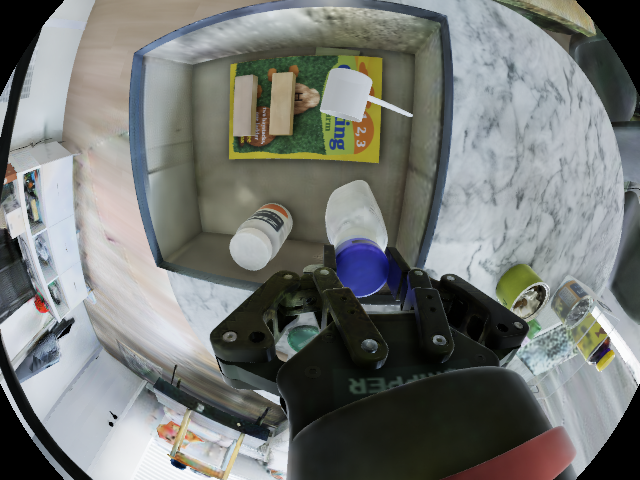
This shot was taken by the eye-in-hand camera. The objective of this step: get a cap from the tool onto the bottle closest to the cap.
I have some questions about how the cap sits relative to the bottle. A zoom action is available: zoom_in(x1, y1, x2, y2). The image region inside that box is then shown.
zoom_in(300, 200, 410, 310)
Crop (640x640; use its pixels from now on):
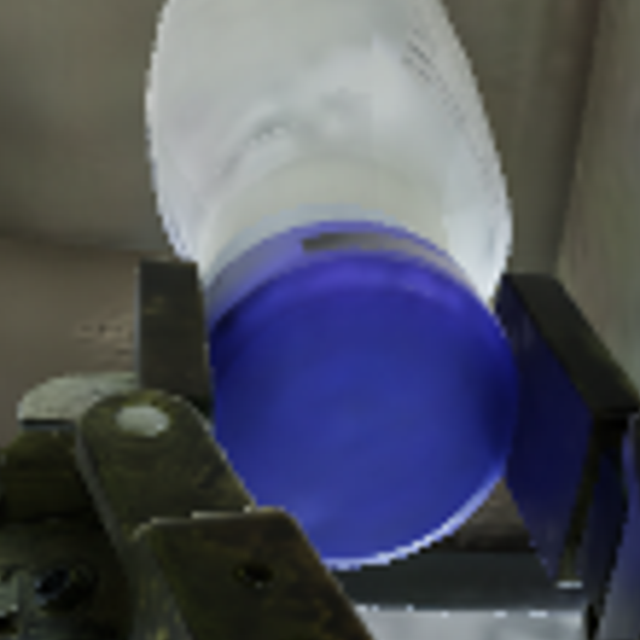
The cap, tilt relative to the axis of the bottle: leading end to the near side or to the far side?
Far side
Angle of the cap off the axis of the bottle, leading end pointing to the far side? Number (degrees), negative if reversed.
+6
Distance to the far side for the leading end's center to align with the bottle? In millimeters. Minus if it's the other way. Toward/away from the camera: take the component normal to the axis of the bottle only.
+2.9
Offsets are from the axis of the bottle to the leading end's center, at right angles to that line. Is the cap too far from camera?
No
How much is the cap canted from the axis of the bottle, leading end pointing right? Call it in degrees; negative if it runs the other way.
-8
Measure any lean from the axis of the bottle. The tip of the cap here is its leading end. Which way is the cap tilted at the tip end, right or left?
Left
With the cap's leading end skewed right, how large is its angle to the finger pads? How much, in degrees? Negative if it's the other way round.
+1
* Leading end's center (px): (335, 366)
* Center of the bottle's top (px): (328, 323)
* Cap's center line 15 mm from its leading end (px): (353, 420)
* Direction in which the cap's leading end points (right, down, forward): [0.01, -0.32, 0.95]
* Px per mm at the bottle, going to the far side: 6.5
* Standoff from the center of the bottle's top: 16.3 mm
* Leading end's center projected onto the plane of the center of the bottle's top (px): (335, 304)
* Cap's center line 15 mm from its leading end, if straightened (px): (335, 433)
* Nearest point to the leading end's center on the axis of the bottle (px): (327, 387)
